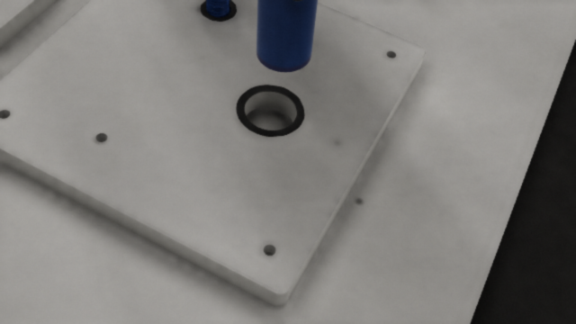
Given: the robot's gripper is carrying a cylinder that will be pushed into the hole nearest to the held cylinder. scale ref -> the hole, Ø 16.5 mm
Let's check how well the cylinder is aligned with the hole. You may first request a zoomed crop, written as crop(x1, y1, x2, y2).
crop(150, 0, 370, 220)
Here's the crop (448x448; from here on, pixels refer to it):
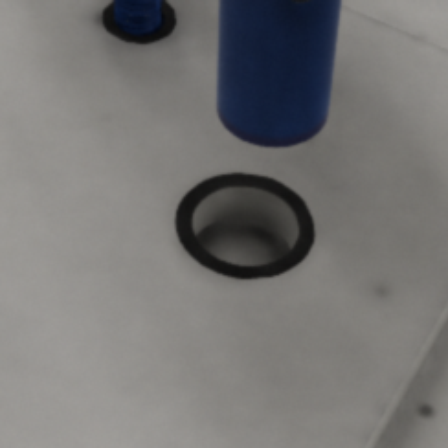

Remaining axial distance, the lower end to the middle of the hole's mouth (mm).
25 mm

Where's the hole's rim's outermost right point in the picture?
(299, 232)

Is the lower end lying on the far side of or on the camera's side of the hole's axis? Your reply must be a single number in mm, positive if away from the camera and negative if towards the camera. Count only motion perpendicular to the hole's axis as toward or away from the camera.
1

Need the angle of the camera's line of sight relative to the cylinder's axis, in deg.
46 degrees

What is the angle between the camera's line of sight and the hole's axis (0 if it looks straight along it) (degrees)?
41 degrees

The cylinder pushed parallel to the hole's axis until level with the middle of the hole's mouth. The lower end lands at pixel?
(255, 223)

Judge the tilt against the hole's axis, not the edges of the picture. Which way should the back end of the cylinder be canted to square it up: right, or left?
It should be canted right.

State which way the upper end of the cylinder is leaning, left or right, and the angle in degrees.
Left, 4 degrees

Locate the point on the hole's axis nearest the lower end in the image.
(262, 110)

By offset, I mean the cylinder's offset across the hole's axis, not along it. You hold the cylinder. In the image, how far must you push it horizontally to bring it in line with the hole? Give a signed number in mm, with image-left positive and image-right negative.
+1 mm

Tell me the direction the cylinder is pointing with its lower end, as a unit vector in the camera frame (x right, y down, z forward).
[-0.05, 0.60, 0.80]

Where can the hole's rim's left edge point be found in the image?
(192, 216)

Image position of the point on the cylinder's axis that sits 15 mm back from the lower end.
(277, 27)

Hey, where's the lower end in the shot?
(272, 109)
